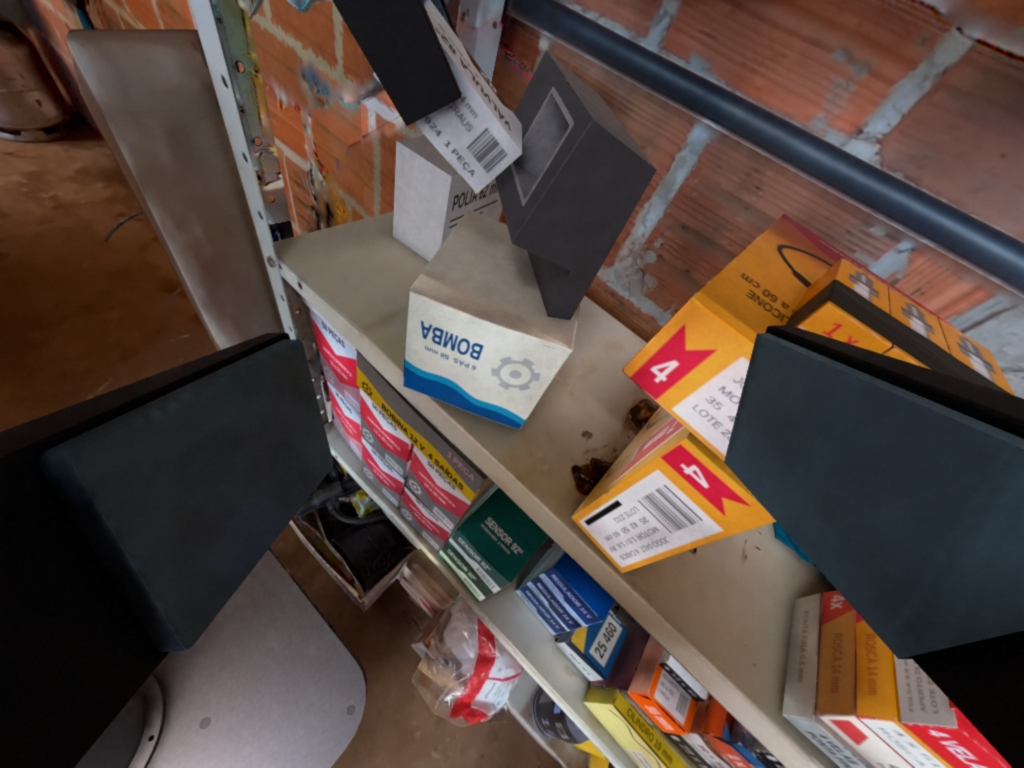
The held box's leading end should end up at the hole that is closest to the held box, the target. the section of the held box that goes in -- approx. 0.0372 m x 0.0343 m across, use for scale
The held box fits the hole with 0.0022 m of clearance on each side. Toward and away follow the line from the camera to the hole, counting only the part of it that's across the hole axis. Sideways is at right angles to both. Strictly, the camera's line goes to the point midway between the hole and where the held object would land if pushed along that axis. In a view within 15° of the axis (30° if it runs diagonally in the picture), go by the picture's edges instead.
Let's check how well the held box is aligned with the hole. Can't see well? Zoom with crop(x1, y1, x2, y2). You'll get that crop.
crop(400, 0, 620, 220)
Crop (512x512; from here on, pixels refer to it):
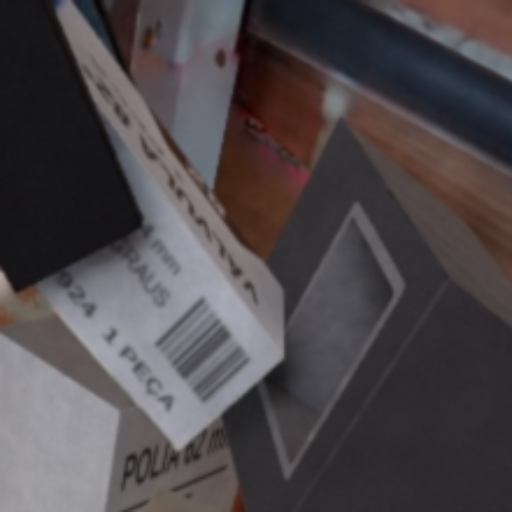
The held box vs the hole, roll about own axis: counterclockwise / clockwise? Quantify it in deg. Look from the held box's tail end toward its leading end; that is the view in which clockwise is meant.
6° clockwise
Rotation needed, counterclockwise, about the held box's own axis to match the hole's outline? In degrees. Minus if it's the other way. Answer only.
6
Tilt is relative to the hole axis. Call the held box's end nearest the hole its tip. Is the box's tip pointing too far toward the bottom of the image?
Yes
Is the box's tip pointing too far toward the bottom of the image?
Yes
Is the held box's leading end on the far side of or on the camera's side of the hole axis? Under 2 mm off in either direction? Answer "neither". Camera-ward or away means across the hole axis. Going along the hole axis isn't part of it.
far side
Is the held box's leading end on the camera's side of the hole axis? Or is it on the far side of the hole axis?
far side
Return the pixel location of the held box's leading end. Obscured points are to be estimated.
(231, 371)
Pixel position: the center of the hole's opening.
(321, 341)
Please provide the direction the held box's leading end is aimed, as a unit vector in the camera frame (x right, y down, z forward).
[0.63, 0.44, 0.65]
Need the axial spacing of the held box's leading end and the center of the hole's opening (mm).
7.9
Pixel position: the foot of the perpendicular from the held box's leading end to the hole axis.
(292, 322)
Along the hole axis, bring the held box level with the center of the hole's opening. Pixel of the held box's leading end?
(257, 387)
